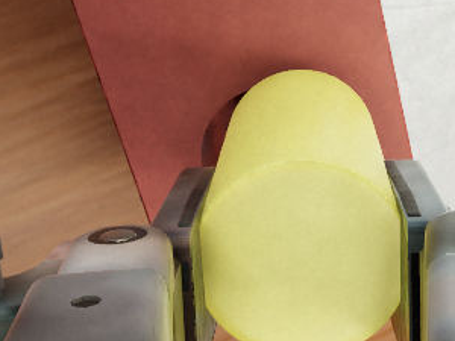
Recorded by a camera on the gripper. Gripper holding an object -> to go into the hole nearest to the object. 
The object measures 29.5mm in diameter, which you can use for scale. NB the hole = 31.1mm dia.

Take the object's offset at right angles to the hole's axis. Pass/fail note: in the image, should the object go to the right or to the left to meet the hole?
To the left
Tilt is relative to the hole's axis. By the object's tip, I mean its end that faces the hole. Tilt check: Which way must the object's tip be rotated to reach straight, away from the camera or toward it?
The tip must be rotated 5° toward the camera.
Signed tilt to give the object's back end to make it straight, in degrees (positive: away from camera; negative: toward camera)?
+5°
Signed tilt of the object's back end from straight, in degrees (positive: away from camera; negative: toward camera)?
-5°
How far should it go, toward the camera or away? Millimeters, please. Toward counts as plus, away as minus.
-5.3 mm
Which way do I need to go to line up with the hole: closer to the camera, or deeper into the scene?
Deeper into the scene.
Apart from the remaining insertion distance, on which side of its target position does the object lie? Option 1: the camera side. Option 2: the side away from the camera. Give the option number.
1
